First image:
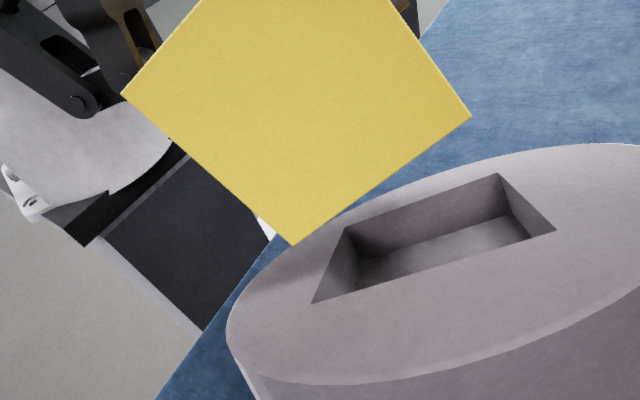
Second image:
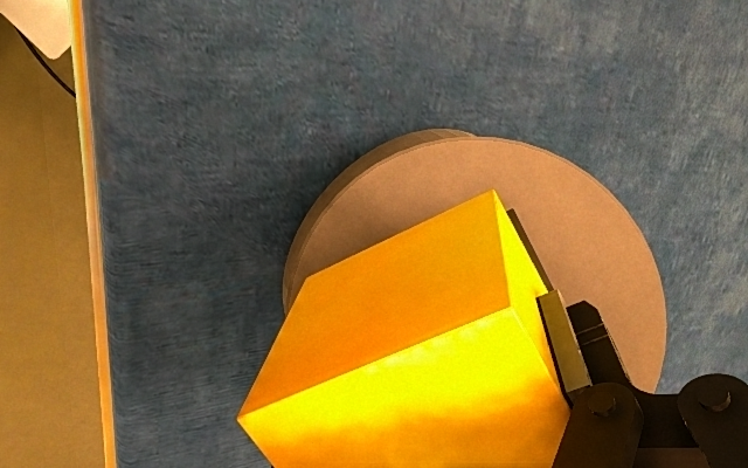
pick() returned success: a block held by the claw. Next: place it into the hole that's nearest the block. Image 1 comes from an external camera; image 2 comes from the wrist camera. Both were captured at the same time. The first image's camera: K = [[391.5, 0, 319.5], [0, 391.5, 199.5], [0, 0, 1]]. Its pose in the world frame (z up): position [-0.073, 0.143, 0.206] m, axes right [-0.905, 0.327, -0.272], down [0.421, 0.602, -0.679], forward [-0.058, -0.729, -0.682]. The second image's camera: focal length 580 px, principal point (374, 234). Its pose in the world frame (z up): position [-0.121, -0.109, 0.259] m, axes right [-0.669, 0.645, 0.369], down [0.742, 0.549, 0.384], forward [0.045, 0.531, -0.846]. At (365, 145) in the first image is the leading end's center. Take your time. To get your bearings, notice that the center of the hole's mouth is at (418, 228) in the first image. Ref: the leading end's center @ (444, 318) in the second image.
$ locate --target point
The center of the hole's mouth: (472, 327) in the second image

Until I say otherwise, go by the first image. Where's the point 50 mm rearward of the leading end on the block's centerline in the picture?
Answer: (273, 41)

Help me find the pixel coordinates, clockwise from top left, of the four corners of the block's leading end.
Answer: (304, 161), (422, 64), (473, 117), (292, 247)

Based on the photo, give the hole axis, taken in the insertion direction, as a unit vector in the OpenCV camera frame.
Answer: [0.41, 0.90, 0.17]

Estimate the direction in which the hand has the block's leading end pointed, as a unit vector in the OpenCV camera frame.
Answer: [0.66, 0.65, 0.37]

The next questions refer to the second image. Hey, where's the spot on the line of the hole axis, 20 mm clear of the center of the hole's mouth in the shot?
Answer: (479, 336)

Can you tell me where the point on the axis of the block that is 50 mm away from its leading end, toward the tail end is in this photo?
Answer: (440, 421)

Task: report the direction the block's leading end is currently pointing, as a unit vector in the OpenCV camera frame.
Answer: [0.13, -0.41, 0.90]

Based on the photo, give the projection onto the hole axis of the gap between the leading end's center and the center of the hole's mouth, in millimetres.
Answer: 33.6 mm

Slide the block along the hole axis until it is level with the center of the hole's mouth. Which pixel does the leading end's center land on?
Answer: (438, 304)

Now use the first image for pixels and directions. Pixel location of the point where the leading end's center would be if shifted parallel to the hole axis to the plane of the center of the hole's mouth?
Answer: (397, 222)

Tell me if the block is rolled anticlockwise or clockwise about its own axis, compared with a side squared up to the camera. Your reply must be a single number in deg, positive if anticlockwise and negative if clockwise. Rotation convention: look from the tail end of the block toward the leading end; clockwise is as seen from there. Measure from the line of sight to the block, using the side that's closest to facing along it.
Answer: -11

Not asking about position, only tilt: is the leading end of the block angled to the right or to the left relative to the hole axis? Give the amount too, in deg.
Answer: Right, 17 degrees

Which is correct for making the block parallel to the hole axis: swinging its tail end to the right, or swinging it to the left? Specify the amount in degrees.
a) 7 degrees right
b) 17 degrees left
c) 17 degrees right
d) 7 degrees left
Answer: c

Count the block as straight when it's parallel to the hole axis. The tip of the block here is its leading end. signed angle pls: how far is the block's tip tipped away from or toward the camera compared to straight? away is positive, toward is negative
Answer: +17°

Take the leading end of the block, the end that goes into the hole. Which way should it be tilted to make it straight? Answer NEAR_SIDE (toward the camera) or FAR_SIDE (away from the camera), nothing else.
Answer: NEAR_SIDE

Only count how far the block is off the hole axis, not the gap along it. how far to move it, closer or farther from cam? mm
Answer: closer, 14.9 mm

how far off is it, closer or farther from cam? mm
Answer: farther, 14.9 mm

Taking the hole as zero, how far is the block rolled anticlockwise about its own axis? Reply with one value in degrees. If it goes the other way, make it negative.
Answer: 1
